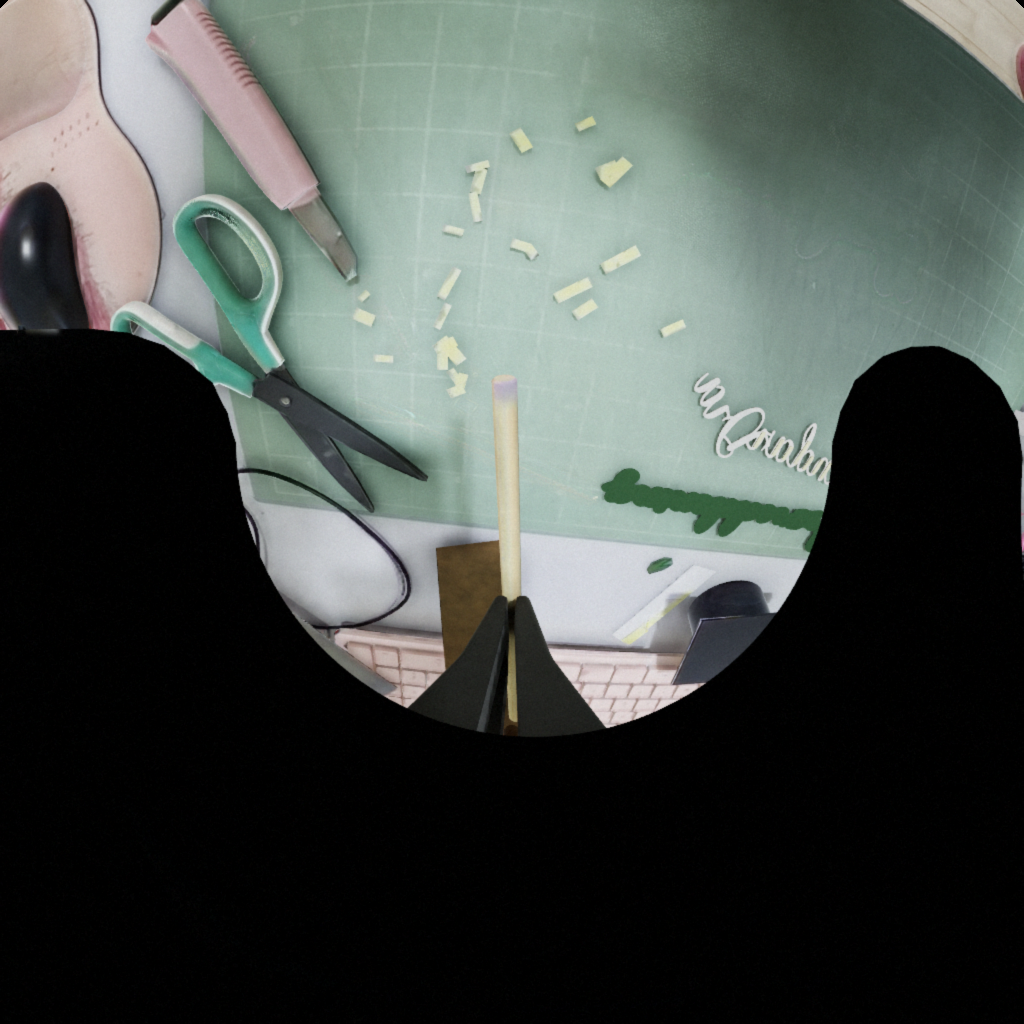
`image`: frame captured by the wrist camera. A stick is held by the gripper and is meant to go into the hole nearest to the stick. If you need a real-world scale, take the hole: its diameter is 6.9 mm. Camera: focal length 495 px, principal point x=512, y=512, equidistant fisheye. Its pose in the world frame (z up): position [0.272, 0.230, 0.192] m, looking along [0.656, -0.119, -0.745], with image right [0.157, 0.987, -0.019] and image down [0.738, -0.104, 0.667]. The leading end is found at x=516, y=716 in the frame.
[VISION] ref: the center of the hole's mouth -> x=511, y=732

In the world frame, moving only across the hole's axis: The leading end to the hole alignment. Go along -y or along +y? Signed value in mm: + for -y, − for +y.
2.1
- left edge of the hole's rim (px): x=503, y=732
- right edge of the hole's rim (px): x=520, y=732
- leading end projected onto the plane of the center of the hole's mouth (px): x=517, y=736
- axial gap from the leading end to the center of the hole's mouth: 20.0 mm

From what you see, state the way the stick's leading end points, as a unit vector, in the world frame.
[0.98, -0.13, 0.12]

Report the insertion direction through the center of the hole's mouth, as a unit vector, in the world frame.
[0.99, -0.13, 0.00]

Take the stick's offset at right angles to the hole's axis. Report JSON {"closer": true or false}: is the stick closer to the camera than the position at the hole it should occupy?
{"closer": true}
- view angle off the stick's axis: 31°
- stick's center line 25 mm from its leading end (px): x=514, y=678
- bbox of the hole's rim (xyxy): [503, 724, 520, 740]

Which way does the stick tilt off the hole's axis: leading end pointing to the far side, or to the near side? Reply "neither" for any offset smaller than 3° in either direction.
near side

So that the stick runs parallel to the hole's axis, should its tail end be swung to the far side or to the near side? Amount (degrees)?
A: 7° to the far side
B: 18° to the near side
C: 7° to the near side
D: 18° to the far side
C
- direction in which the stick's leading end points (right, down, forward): [0.03, 0.82, 0.57]
